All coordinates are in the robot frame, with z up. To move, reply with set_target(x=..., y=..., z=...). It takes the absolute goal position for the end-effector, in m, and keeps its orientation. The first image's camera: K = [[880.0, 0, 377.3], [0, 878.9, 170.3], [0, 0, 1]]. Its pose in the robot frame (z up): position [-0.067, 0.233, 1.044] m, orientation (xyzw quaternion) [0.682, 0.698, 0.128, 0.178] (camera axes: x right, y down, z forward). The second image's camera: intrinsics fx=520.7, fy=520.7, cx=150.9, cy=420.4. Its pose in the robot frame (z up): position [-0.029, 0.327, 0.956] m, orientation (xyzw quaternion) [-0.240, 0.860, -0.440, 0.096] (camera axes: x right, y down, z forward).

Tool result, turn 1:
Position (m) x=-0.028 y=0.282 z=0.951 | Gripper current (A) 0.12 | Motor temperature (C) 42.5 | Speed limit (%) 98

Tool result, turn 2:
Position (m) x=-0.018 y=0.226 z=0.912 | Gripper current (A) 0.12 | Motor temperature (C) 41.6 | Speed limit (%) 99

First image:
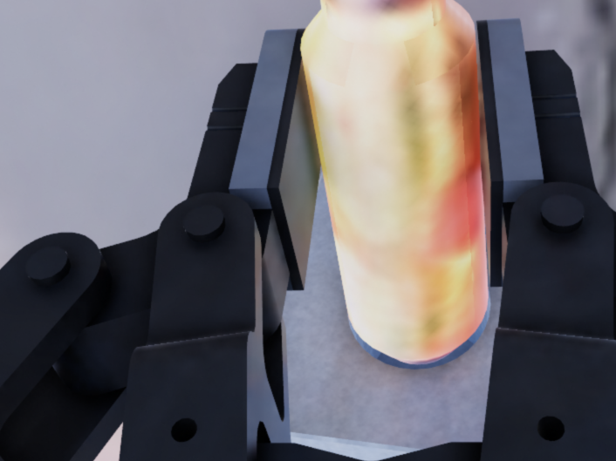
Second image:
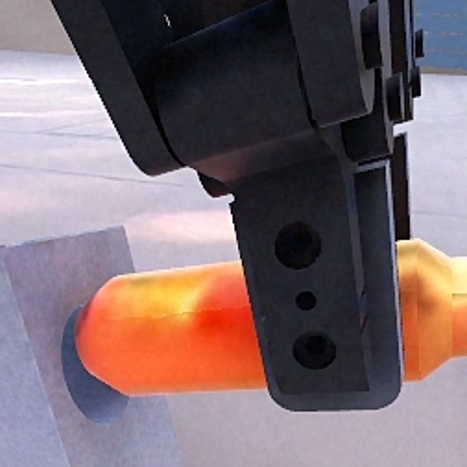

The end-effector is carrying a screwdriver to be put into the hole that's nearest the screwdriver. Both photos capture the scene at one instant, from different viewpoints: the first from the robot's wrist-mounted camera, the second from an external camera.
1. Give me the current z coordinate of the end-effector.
0.912 m
